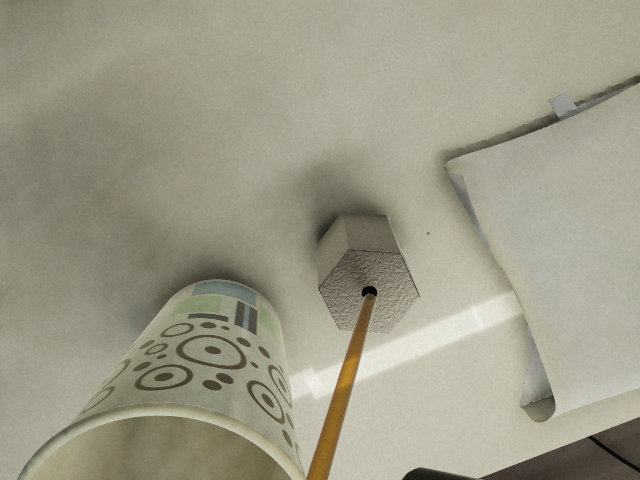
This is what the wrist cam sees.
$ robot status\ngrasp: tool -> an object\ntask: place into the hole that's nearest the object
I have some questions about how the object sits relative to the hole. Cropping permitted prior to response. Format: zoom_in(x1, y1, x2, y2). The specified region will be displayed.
zoom_in(300, 280, 400, 380)
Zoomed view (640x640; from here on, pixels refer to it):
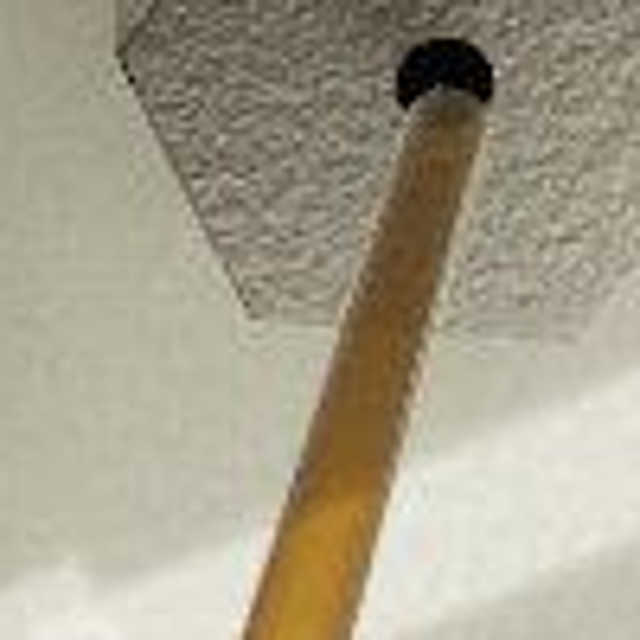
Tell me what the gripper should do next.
Tilt the object's rear end 12 degrees right and 3 degrees away from the camera, pivoting on its leading end. Then guide it straight in.
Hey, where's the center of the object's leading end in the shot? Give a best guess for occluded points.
(450, 120)
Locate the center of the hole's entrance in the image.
(444, 84)
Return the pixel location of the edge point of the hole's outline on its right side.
(494, 73)
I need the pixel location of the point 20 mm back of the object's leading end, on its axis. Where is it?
(402, 281)
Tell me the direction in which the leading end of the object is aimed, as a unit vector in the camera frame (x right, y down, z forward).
[0.20, -0.33, 0.92]
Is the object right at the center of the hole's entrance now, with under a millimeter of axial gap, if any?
no
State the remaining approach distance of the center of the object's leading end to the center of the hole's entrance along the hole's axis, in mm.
3.9 mm
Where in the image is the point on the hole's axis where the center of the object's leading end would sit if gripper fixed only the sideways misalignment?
(450, 113)
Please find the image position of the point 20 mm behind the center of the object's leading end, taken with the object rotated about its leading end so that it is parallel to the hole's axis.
(486, 287)
